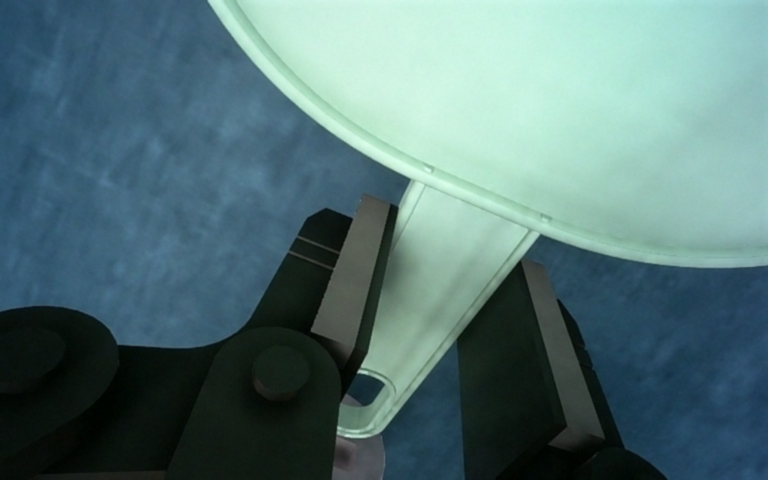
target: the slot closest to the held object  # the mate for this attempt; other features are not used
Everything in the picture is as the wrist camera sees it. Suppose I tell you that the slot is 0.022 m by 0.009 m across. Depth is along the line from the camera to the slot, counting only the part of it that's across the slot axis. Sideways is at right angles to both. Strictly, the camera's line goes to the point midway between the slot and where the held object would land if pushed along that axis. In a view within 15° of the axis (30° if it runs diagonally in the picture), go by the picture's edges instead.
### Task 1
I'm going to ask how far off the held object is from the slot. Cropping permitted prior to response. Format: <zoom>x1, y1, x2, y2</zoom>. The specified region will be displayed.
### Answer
<zoom>230, 170, 540, 480</zoom>
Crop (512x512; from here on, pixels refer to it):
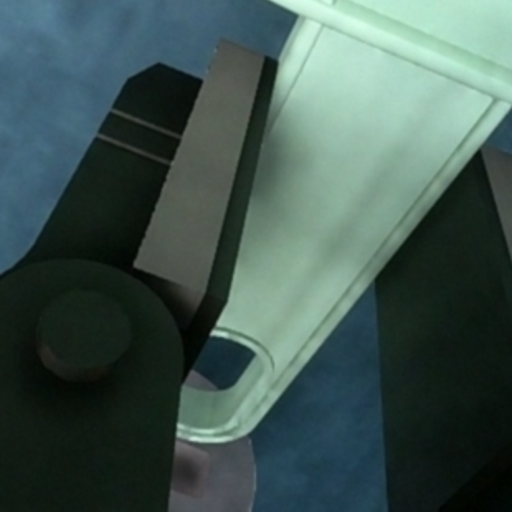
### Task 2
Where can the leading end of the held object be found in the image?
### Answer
[178, 416]
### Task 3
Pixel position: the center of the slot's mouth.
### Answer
[151, 456]
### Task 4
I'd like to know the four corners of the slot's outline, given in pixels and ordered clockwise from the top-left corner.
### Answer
[102, 413], [212, 453], [202, 500], [85, 459]
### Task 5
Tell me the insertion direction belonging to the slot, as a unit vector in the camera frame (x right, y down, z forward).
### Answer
[-0.36, 0.74, 0.57]
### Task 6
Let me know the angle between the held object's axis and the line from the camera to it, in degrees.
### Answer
32°
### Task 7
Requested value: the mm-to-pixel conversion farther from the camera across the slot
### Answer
5.3
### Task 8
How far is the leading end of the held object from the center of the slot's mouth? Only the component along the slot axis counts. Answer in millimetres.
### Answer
20.5 mm
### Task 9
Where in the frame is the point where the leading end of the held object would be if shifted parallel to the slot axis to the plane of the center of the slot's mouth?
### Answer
[144, 474]
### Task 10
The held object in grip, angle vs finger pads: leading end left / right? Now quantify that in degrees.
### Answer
left, 1°
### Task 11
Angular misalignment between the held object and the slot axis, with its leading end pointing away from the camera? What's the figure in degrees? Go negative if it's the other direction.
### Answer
0
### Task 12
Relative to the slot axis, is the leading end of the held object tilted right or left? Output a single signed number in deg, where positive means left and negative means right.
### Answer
1
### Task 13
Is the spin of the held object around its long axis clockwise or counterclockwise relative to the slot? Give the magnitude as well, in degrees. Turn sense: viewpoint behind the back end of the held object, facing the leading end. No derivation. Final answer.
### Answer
counterclockwise, 1°
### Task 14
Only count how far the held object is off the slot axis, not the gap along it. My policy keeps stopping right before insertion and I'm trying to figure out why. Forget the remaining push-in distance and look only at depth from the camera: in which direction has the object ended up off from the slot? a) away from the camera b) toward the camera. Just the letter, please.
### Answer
b
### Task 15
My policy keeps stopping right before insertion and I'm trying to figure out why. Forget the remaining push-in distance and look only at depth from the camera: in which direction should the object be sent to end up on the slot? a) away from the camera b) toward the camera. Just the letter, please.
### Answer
a
